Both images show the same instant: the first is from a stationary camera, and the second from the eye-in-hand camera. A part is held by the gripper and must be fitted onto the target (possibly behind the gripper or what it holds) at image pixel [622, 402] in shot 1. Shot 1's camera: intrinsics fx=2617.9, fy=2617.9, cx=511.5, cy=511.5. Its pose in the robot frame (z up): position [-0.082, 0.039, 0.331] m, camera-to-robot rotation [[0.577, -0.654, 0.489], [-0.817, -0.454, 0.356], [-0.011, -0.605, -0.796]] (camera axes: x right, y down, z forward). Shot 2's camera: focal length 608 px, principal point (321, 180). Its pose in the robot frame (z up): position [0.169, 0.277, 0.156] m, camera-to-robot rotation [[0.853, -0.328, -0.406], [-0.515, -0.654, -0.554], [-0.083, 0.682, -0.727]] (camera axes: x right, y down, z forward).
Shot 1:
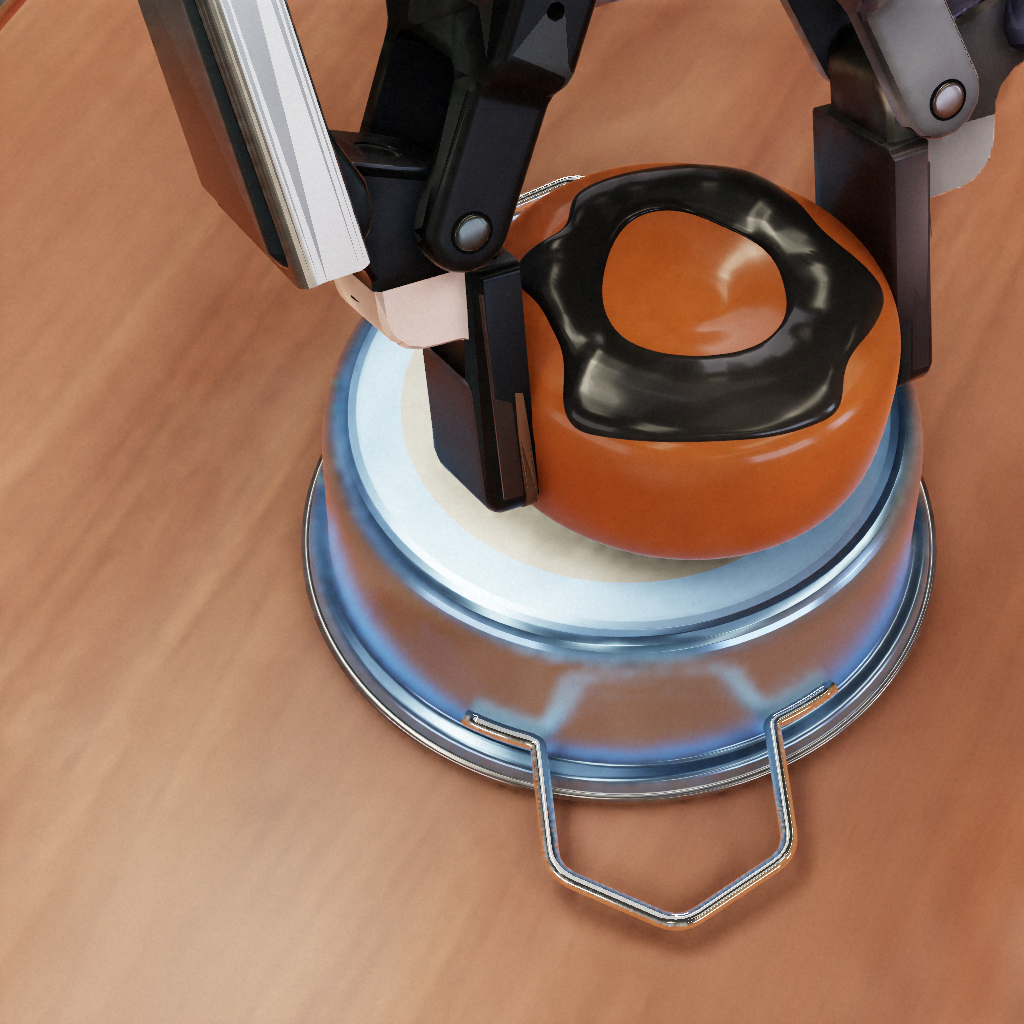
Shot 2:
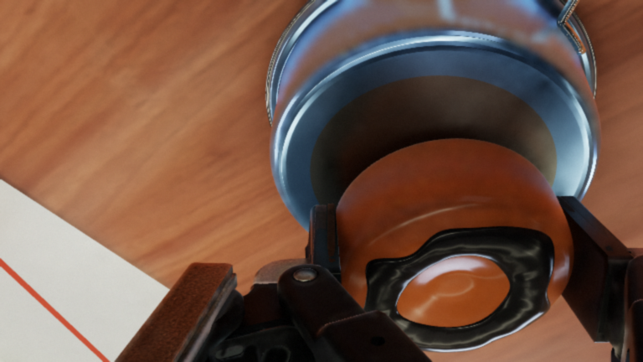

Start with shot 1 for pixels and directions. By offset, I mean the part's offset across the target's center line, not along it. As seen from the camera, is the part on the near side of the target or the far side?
near
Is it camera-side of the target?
Yes.
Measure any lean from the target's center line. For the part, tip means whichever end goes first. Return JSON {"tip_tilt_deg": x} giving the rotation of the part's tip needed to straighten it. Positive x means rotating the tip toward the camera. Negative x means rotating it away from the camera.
{"tip_tilt_deg": -4}
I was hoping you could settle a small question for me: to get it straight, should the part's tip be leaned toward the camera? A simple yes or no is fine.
No
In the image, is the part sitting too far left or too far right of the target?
Right
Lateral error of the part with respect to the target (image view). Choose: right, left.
Right
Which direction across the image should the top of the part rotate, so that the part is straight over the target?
Left
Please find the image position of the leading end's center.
(672, 410)
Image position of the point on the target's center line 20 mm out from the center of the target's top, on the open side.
(625, 312)
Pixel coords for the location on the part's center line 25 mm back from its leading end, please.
(693, 286)
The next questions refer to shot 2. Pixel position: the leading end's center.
(439, 219)
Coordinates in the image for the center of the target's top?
(430, 177)
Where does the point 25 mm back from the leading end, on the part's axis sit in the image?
(455, 292)
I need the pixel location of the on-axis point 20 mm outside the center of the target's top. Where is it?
(433, 232)
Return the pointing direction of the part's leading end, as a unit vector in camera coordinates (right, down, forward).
[-0.01, -0.67, 0.74]
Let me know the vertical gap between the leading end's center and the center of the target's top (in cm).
0.6 cm
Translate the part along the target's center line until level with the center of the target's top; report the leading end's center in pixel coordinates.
(438, 202)
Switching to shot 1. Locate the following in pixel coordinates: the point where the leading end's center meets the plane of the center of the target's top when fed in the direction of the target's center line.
(670, 439)
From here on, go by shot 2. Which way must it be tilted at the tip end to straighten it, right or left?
right
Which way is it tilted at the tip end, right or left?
left
